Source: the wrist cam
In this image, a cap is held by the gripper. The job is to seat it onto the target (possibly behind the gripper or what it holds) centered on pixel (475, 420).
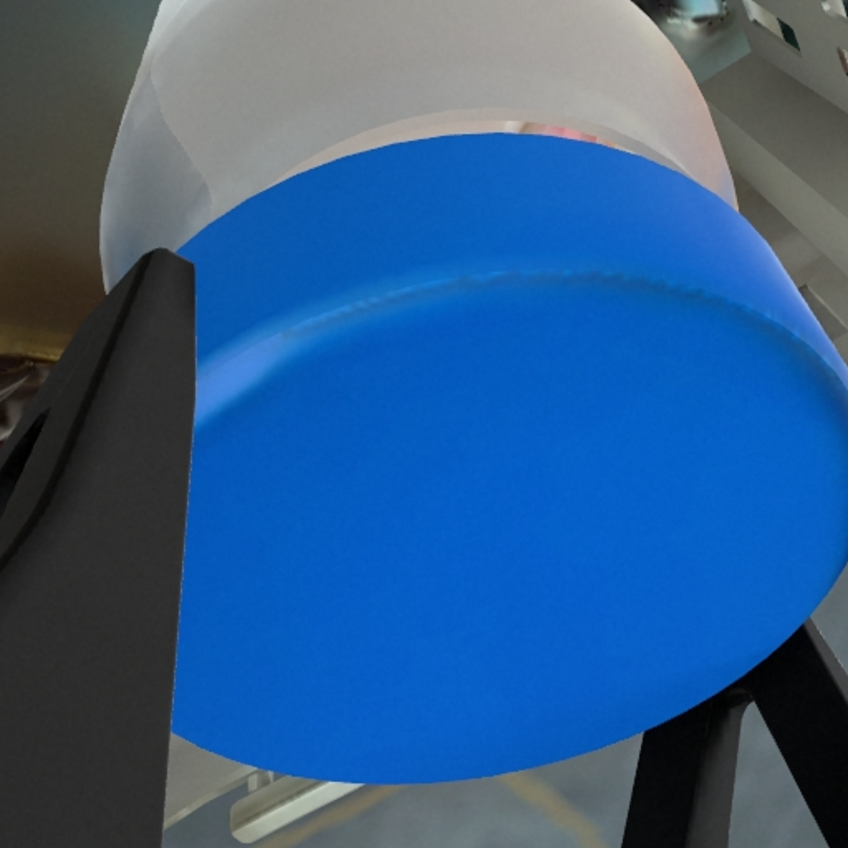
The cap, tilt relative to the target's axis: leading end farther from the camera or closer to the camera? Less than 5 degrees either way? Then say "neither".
closer
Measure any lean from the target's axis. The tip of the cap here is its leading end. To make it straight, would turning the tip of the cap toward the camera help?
No
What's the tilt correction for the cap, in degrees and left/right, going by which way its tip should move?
3° left
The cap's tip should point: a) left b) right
a
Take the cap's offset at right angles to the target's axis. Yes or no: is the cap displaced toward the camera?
Yes
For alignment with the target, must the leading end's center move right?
yes
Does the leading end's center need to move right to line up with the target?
yes
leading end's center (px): (462, 462)
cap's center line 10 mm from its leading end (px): (477, 531)
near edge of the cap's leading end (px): (360, 151)
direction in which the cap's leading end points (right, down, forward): [-0.17, -0.71, 0.68]
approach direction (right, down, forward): [-0.18, -0.57, 0.80]
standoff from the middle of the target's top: 0.82 cm
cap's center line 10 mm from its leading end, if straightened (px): (477, 518)
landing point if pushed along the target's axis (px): (450, 421)
